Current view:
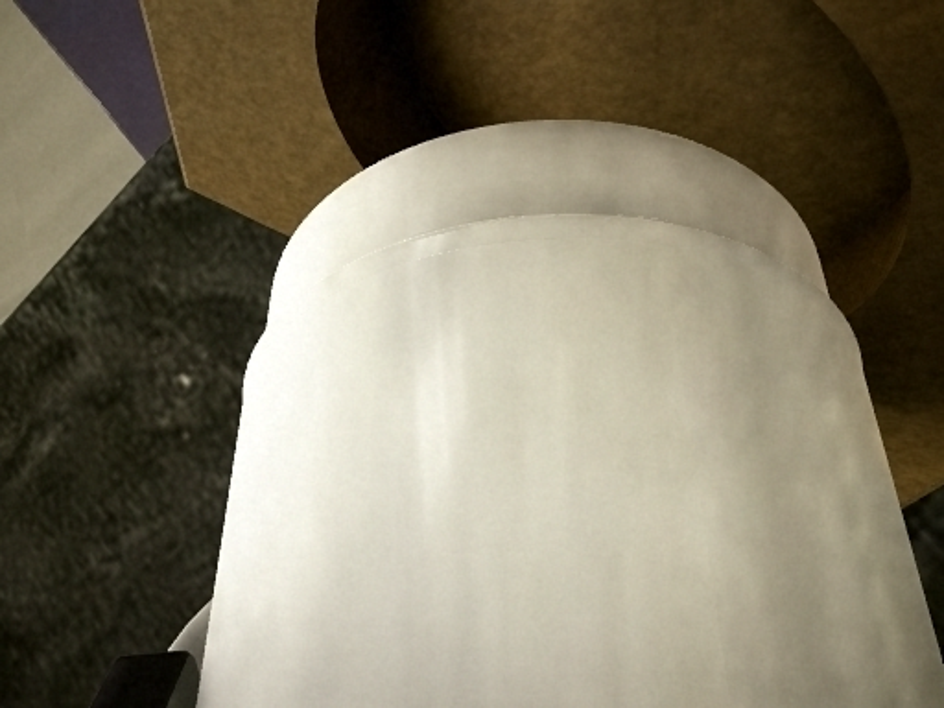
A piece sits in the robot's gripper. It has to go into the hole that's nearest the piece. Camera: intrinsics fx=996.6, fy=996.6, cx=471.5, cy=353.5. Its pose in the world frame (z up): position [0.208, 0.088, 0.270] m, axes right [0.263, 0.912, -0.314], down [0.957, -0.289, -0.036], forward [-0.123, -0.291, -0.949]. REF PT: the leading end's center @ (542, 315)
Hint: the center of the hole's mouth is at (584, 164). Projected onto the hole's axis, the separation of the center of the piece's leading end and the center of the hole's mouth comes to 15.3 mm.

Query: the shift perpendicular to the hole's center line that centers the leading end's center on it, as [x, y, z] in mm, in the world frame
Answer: [-5.2, 3.1, 9.9]

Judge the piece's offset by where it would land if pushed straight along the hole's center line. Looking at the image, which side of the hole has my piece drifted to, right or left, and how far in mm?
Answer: Right, 4.1 mm
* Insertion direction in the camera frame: [0.43, -0.79, 0.43]
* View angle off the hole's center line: 52°

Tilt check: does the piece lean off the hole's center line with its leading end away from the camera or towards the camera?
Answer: Away

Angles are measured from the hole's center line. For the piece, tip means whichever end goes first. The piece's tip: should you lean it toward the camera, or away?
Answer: toward
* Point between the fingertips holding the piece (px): (559, 658)

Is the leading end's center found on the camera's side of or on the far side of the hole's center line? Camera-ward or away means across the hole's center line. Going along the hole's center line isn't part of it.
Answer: Far side

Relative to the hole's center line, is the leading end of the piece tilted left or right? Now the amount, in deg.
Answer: Left, 24°

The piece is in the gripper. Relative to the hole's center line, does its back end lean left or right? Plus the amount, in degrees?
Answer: Right, 24°
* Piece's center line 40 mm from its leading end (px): (558, 627)

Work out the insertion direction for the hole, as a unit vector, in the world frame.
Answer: [-0.70, 0.50, -0.52]
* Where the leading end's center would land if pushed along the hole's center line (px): (588, 225)
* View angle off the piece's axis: 53°

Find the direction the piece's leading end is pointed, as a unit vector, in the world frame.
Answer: [-0.85, 0.07, -0.52]
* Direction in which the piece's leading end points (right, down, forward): [0.00, -0.82, 0.57]
